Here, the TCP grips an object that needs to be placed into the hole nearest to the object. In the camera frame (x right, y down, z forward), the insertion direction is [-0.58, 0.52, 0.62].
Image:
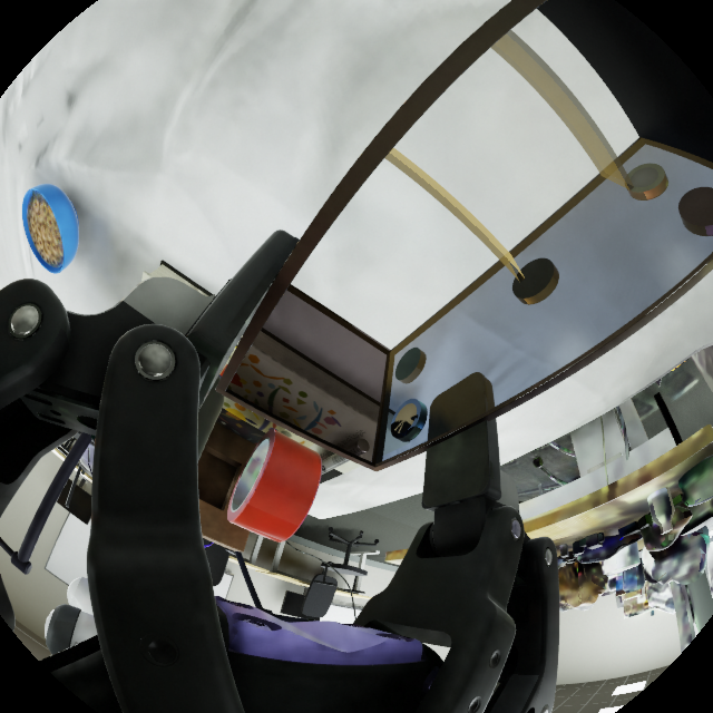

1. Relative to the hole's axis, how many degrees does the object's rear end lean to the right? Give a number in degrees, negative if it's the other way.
-1

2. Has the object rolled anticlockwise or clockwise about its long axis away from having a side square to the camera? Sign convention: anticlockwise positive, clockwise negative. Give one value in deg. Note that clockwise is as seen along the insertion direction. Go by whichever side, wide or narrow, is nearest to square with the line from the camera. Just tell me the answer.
21

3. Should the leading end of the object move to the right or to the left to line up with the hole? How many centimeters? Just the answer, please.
Right, 0.3 cm

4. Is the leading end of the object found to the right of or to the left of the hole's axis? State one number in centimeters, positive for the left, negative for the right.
0.3

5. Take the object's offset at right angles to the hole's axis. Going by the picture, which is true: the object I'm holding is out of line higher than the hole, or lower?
lower

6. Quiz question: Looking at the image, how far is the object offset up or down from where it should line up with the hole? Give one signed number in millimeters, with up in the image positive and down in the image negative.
-17 mm
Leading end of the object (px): (322, 369)
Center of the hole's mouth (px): (207, 474)
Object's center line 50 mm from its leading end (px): (415, 281)
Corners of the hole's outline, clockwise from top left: (193, 438), (241, 464), (223, 511), (171, 484)
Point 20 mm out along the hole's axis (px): (211, 470)
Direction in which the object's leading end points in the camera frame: [-0.57, 0.51, 0.64]
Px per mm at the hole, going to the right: 0.9

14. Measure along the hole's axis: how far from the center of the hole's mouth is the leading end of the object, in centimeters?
Hard to tell at this size: about 24.2 to 27.9 cm. A closer look would help.
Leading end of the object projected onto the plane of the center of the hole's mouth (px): (202, 488)
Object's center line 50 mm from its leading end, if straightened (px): (416, 279)
